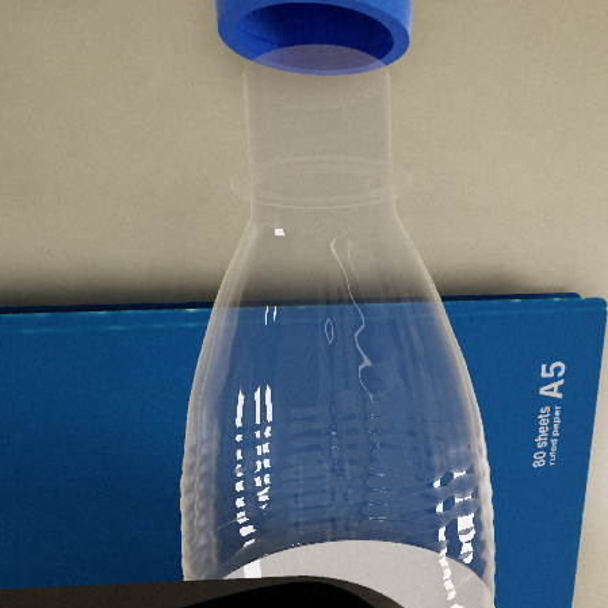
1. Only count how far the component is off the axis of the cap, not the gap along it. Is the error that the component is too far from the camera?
Yes
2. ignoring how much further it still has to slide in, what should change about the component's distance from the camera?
make it closer
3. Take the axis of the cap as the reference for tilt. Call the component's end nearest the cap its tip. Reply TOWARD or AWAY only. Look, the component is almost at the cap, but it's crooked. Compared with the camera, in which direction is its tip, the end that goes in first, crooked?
AWAY
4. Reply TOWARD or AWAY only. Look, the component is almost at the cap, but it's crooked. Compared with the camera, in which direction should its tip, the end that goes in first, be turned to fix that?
TOWARD
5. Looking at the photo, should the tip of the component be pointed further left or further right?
It should be pointed further right.
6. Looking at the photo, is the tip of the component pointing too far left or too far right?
It's pointing too far left.
